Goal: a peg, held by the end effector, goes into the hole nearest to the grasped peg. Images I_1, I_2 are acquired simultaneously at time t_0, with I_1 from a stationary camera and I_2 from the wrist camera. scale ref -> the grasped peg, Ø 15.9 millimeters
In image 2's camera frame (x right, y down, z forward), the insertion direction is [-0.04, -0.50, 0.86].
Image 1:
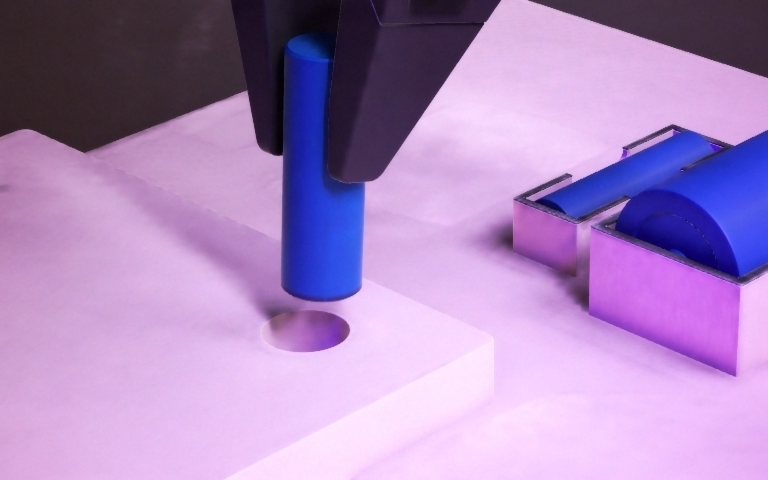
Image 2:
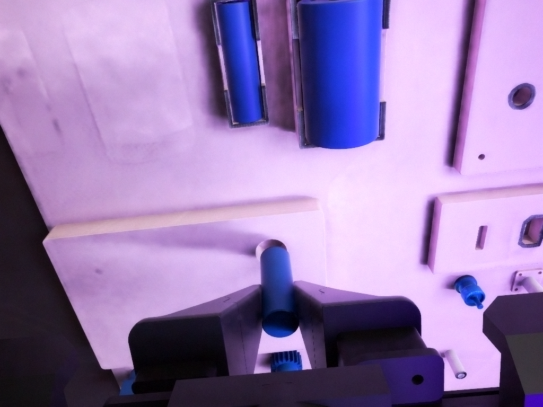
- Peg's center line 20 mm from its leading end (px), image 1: (323,191)
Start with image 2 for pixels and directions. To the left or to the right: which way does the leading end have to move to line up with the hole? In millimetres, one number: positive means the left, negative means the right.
1.8
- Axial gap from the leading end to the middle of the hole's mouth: 9.4 mm
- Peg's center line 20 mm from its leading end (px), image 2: (277,281)
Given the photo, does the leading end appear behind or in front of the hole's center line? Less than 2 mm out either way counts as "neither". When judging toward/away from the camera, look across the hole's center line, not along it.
In front
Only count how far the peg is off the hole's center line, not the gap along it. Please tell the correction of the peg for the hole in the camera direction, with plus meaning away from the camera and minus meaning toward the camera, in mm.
+2.9 mm
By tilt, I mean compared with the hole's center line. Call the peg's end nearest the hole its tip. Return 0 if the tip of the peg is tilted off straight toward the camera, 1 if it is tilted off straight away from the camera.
1
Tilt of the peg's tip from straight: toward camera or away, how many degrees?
Away, 4°
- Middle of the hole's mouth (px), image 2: (271,252)
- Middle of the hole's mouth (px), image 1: (305,330)
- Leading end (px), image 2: (275,258)
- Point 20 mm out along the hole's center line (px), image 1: (302,238)
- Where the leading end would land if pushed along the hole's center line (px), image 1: (322,328)
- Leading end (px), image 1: (321,286)
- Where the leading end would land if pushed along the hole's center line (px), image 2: (274,247)
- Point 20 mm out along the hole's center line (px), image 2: (272,275)
